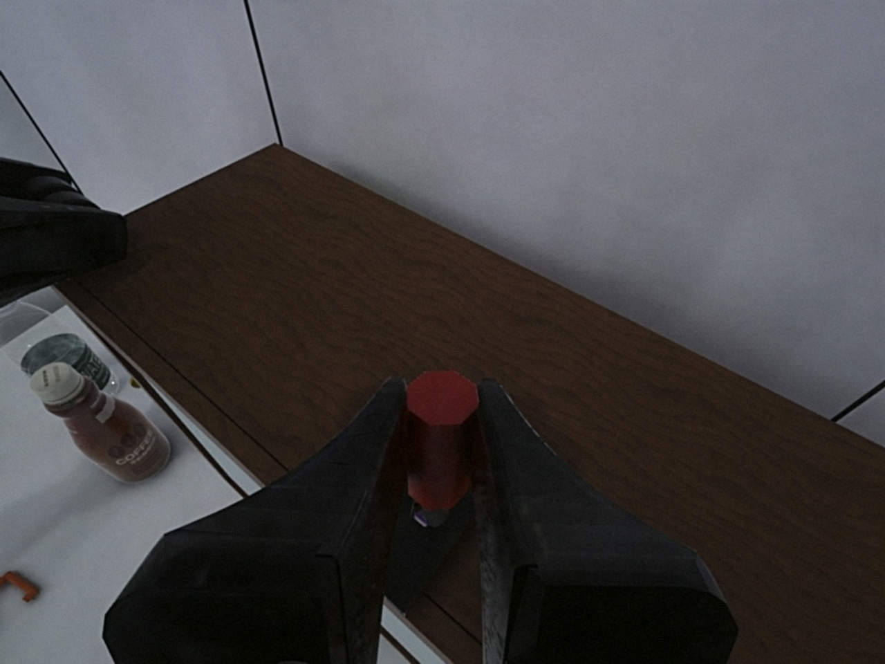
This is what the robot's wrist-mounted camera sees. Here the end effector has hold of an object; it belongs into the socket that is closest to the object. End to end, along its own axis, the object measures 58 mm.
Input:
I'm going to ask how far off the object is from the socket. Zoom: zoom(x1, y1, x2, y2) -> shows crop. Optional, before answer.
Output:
zoom(380, 480, 500, 600)
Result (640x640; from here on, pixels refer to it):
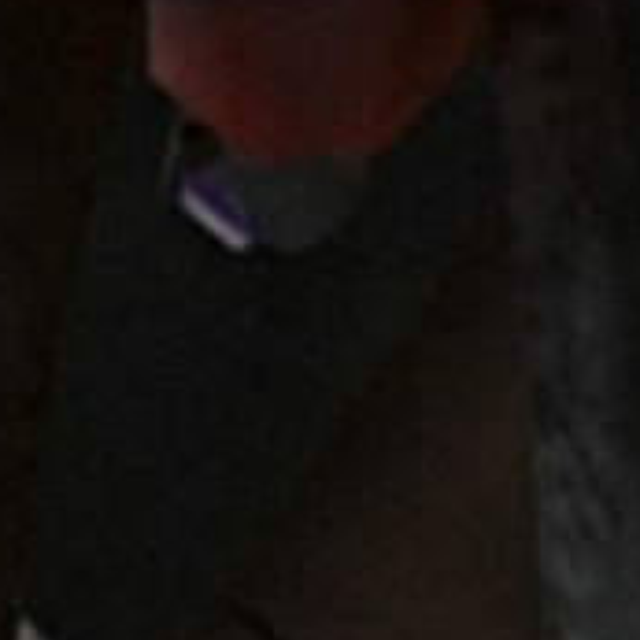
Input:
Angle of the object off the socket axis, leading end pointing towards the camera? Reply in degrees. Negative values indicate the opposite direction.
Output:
9
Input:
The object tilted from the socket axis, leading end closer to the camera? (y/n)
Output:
yes
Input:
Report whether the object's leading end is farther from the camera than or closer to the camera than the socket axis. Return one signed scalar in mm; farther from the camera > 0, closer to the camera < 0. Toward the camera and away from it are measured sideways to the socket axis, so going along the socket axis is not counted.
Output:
-5
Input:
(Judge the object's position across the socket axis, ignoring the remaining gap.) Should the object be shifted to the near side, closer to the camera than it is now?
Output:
No
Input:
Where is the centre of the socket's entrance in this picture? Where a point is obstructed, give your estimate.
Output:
(250,154)
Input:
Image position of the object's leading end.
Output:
(291,216)
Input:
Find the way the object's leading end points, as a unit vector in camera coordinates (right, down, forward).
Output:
[-0.04, 0.75, 0.66]
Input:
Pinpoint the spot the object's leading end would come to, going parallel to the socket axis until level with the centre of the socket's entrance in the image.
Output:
(290,236)
